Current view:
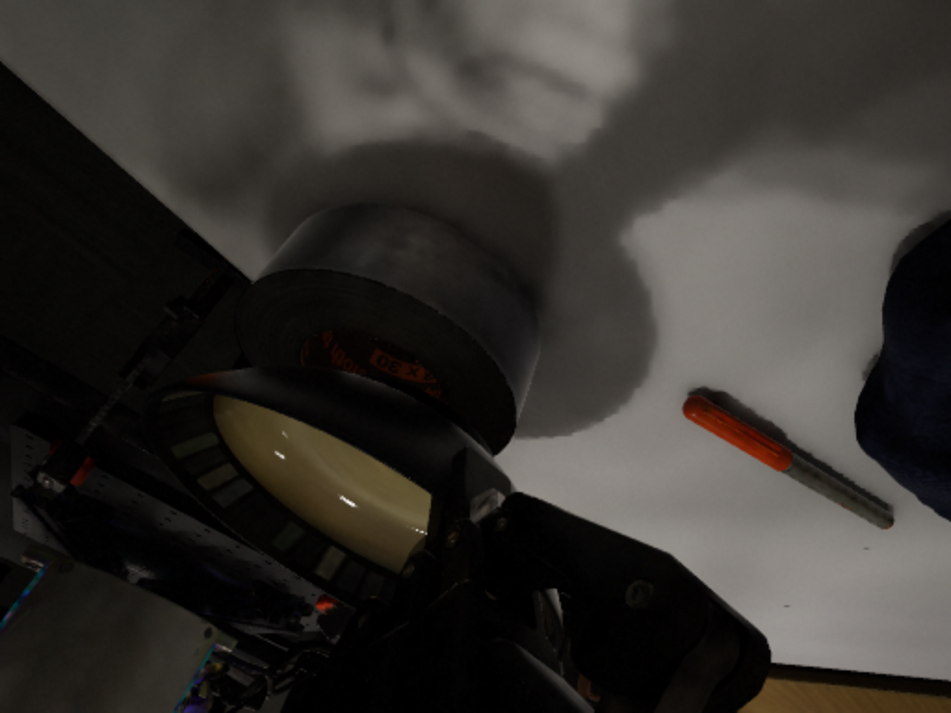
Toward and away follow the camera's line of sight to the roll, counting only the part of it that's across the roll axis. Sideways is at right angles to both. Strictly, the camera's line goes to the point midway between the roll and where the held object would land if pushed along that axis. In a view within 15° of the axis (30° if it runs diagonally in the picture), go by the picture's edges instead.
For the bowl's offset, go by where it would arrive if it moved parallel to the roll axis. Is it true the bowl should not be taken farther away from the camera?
Yes
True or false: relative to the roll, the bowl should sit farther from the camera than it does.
False
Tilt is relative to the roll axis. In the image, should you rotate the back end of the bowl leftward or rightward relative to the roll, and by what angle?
Rightward, 7°
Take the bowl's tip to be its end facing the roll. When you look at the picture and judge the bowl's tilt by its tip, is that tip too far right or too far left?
The tip is too far right.
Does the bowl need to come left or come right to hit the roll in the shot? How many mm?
Left, 28.4 mm
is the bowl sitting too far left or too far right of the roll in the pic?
too far right
